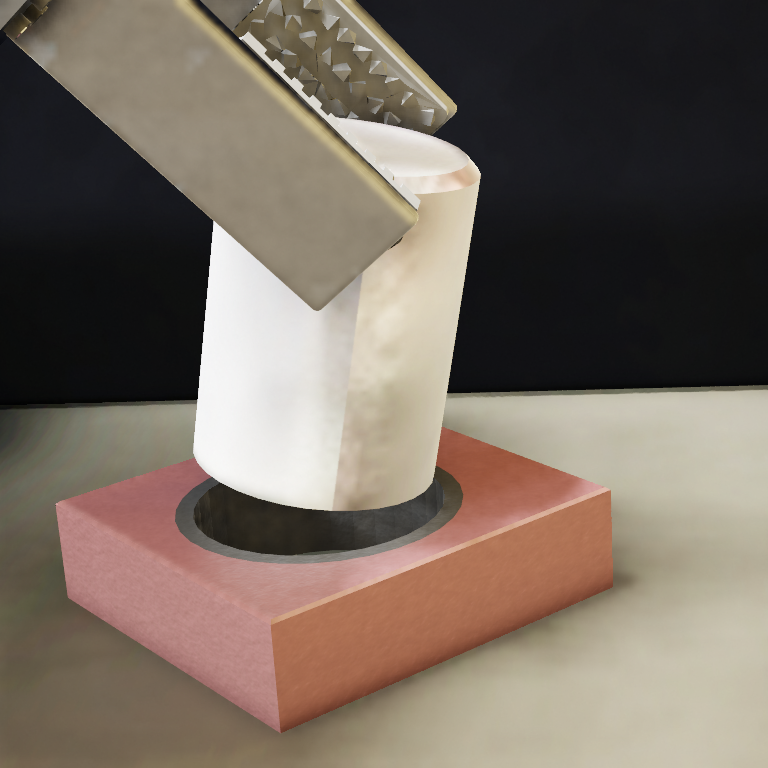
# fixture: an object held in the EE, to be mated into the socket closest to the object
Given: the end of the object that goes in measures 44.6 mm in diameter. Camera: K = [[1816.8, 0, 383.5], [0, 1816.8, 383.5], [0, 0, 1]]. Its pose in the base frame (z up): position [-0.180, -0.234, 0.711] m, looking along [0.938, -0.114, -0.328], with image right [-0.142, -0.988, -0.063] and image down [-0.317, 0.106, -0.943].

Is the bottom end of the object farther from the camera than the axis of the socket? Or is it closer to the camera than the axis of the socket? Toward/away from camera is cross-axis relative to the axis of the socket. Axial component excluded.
farther
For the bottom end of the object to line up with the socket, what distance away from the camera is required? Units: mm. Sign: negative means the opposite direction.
-1.0
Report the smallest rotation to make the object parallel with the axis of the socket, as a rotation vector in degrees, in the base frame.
[-11, 3, 0]
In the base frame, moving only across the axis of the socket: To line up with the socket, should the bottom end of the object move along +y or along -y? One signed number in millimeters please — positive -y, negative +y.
0.4
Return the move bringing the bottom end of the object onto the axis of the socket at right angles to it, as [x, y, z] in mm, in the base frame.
[-1.1, -0.4, 0.0]
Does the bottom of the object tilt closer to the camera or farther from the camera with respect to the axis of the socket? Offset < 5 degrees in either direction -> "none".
none
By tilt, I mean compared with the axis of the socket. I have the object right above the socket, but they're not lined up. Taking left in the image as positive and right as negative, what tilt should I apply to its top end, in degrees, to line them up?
11°
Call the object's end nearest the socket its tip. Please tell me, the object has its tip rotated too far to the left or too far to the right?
Too far to the left.
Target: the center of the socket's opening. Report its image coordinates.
(319, 502)
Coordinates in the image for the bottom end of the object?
(313, 463)
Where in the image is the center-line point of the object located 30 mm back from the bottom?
(332, 309)
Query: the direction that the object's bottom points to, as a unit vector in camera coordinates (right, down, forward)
[-0.13, 0.93, 0.35]
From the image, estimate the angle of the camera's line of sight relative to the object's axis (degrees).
67 degrees
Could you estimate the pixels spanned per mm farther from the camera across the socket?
2.1
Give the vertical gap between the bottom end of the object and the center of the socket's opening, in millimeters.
7.3 mm
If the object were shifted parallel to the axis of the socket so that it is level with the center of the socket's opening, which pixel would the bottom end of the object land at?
(316, 500)
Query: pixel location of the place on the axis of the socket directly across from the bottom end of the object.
(316, 465)
